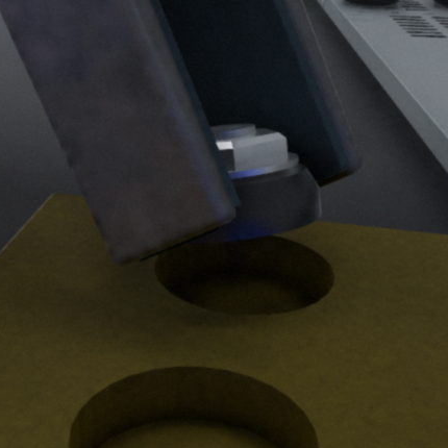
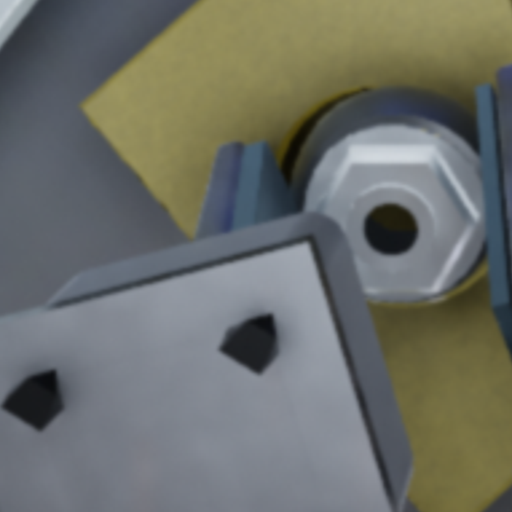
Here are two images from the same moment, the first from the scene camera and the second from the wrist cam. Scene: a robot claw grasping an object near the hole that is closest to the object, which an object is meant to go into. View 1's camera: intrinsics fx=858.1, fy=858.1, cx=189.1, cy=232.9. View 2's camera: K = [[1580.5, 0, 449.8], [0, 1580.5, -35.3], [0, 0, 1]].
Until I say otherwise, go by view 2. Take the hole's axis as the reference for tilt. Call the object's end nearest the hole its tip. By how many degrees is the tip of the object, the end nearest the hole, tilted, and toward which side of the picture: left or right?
2° to the right

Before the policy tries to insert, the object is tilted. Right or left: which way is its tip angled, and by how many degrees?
Right, 2 degrees

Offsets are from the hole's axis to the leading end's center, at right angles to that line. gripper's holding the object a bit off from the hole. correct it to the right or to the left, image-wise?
to the left

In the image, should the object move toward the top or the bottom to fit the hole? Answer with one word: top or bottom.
bottom

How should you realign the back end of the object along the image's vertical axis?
Tilt it up

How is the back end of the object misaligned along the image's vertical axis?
Tilted down
